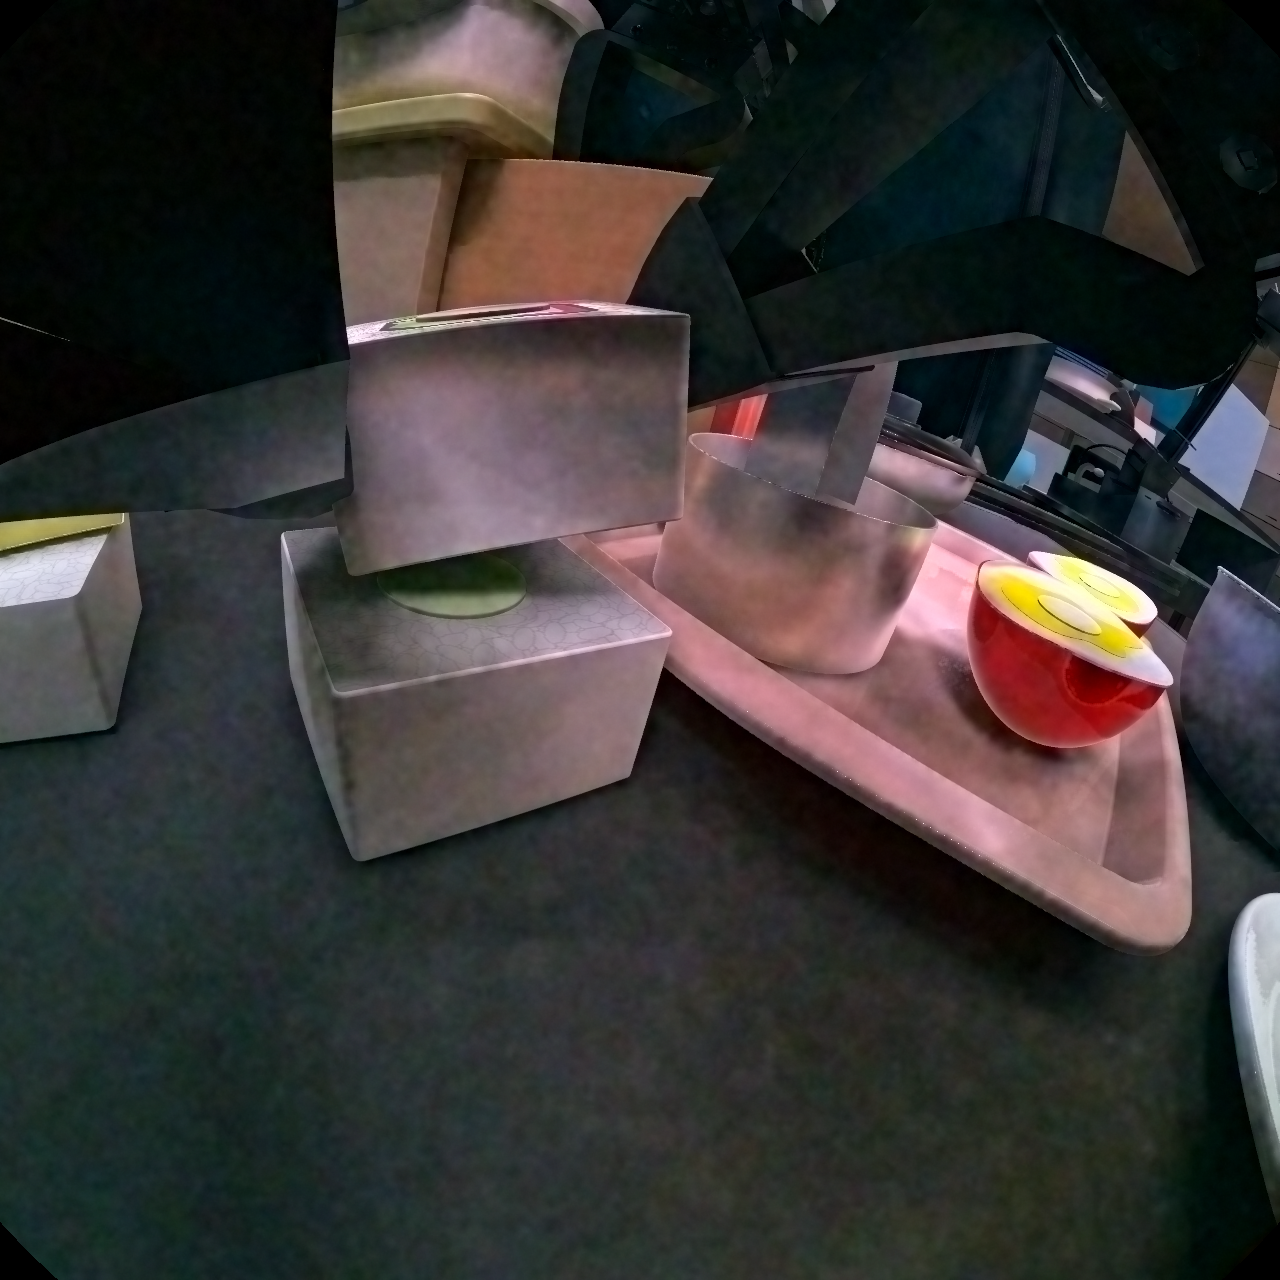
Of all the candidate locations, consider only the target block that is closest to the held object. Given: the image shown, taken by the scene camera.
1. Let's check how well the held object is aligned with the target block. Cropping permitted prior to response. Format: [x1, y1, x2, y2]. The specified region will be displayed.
[180, 300, 800, 920]
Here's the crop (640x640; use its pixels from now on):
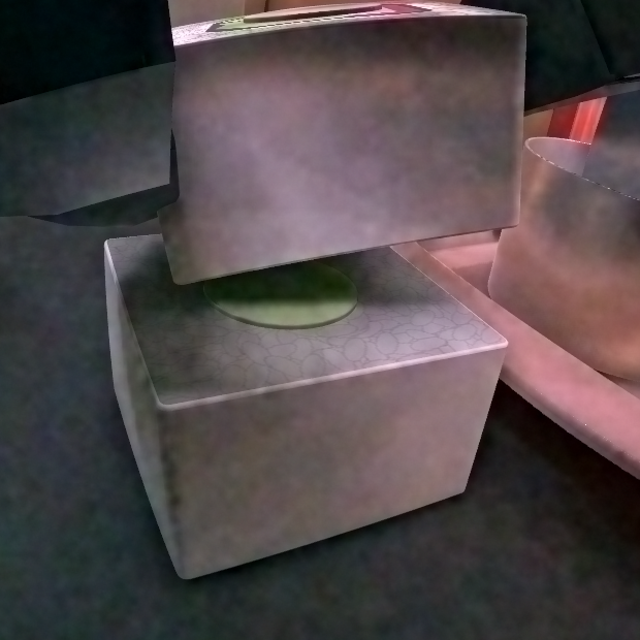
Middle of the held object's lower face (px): (327, 197)
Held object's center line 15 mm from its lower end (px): (317, 81)
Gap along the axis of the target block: 6 mm
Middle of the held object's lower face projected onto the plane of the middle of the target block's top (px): (320, 244)
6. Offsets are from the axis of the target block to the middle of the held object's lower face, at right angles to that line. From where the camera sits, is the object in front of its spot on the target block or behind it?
behind
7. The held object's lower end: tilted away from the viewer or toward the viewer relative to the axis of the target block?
Away
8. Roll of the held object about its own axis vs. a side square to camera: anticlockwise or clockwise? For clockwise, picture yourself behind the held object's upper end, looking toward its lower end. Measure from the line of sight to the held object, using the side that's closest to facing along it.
Anticlockwise
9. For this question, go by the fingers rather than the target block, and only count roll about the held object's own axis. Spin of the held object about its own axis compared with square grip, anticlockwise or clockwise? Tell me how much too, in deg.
16° clockwise
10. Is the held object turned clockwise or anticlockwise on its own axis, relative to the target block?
Clockwise
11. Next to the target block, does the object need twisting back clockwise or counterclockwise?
counterclockwise
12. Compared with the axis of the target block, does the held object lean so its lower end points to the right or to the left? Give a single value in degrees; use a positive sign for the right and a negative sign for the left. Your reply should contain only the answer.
13
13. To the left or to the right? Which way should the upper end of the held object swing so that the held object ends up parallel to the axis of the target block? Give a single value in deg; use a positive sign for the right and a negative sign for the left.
13
